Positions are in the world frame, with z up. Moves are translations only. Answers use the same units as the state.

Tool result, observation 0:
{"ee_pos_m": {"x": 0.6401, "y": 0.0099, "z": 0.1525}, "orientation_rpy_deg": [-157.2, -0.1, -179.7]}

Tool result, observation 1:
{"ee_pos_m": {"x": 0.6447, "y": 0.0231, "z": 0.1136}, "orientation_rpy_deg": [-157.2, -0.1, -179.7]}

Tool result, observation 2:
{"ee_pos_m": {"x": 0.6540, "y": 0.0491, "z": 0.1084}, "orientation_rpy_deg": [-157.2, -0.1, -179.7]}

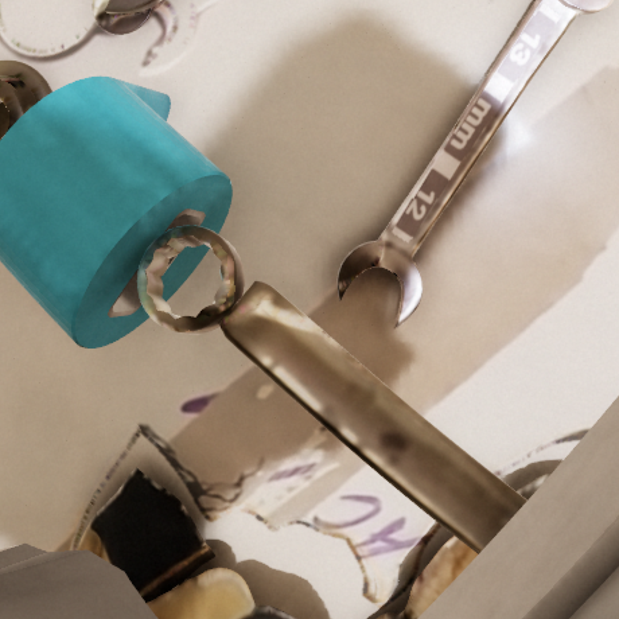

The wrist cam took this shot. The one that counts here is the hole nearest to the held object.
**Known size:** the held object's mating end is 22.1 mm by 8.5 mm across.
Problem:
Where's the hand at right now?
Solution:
{"x": 0.6540, "y": 0.0491, "z": 0.1084}
